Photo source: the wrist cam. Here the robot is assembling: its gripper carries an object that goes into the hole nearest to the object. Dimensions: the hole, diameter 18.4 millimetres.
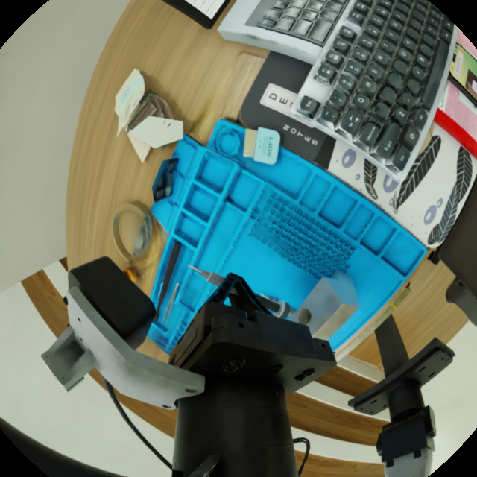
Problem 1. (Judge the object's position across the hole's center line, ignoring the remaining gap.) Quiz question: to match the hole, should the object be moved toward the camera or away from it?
Away from it
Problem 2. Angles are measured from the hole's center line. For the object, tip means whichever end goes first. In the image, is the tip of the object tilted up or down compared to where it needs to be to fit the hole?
down
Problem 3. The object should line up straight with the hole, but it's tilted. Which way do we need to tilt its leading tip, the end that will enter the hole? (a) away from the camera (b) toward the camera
a
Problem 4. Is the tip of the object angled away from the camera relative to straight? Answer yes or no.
no
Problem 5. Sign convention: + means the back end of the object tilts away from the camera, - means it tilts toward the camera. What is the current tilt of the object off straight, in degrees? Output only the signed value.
+10
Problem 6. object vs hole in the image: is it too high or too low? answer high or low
high
